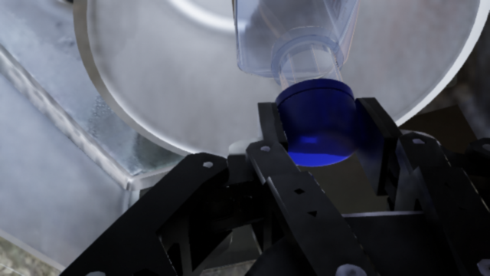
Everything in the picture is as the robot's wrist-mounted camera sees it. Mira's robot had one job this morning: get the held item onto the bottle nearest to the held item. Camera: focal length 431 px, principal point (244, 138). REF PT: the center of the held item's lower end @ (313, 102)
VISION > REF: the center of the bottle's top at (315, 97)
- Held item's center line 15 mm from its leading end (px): (318, 135)
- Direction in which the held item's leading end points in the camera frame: [-0.06, -0.86, 0.50]
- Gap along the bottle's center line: 5.3 mm
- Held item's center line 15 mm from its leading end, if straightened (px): (320, 131)
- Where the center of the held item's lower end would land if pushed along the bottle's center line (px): (311, 93)
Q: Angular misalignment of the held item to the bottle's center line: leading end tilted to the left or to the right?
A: Right
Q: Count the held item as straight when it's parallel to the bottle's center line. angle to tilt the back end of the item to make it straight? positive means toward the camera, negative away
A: +9.3°
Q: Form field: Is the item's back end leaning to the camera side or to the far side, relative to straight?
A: The back end leans 9.3° to the far side.
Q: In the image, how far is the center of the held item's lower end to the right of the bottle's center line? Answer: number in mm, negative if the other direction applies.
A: -1.5
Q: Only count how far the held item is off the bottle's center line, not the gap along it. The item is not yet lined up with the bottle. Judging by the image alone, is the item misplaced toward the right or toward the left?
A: Toward the left
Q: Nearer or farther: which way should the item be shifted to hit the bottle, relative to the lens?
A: Farther
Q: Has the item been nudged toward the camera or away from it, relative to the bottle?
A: Toward it
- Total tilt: 10.2°
